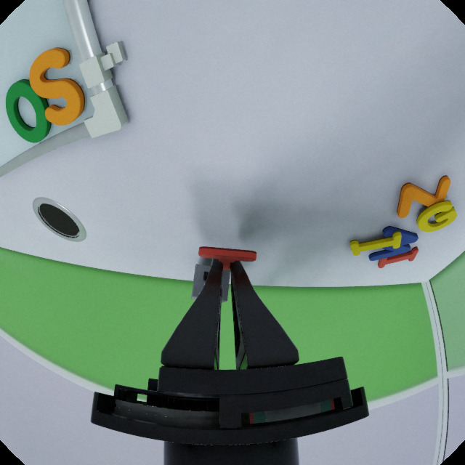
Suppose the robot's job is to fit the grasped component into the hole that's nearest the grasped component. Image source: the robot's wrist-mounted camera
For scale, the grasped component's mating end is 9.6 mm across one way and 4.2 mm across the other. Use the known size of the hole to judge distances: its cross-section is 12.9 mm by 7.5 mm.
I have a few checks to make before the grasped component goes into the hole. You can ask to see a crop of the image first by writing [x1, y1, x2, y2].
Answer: [160, 210, 260, 310]
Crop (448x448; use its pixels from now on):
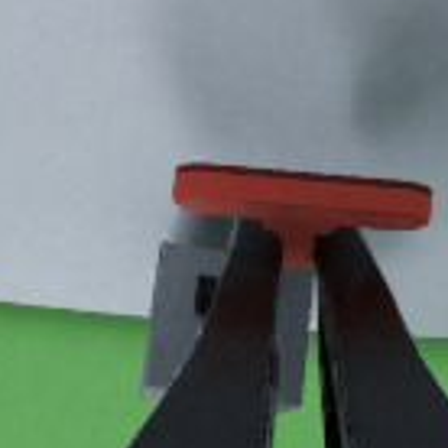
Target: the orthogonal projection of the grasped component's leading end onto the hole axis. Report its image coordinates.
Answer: (246,279)
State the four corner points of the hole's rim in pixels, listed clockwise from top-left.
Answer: (198,274), (269,284), (265,325), (193,315)
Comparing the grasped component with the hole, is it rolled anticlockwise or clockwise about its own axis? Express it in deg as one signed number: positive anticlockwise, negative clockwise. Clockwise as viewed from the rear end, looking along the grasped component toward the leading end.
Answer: 0.6
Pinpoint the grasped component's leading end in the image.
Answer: (296,256)
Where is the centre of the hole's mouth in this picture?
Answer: (231,300)
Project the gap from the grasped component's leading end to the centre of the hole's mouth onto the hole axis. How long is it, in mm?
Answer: Unclear when looking along the axis: probably 16 to 34 mm. A look from the side would settle it.
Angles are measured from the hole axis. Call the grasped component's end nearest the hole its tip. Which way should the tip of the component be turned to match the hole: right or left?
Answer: Left
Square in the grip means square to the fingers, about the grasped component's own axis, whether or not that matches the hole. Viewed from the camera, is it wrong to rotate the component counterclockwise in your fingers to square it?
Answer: No
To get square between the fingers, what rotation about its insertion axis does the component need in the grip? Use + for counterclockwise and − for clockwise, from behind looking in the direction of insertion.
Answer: 5.4°
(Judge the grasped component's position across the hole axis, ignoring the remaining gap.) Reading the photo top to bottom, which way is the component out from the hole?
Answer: Toward the top
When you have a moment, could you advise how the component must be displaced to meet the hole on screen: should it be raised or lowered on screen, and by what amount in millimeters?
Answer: Lowered, 4.1 mm
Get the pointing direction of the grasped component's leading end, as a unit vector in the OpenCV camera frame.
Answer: [-0.03, 0.34, 0.94]
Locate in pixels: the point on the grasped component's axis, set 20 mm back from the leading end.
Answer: (297,231)
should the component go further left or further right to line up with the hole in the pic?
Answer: further left
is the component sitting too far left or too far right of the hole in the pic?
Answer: too far right
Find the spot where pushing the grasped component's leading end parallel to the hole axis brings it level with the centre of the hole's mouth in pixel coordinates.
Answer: (276,279)
